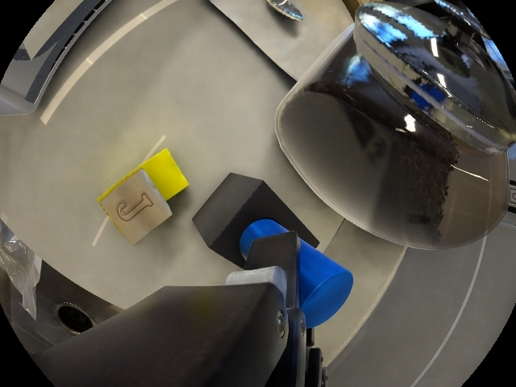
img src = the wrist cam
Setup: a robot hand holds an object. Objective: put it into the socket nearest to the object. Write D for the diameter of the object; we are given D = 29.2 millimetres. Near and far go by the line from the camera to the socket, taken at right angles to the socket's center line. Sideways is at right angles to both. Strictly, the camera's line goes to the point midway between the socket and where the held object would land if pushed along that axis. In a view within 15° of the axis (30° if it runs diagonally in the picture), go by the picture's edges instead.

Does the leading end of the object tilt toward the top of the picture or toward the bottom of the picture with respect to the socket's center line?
Up
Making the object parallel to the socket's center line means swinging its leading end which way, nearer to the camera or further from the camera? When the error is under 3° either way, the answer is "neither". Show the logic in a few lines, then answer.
If it were straight, the object would be seen about 39° from end-on
It's seen about 37° from end-on
Its back end leans 39 - 37 = 2° nearer to the camera, so its leading end points further from the camera
Final answer: neither
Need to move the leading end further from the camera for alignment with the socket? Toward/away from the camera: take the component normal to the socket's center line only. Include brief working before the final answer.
Leading end at [261, 241], socket at [263, 239]
Gap along the axis ≈ 7.8 mm
Pushed straight in, it lands at [255, 236]
Its miss has a component of 8.3 px nearer to the camera
Scale that way ≈ 1.2 px/mm
Offset = 8.3 / 1.2 = 6.9 mm
Final answer: Yes
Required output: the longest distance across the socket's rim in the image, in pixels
46 px
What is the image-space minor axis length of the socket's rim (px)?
36 px
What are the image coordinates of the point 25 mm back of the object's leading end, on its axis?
[282, 261]
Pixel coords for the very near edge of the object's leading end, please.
[245, 228]
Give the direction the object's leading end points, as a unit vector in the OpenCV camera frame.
[-0.42, -0.22, 0.88]
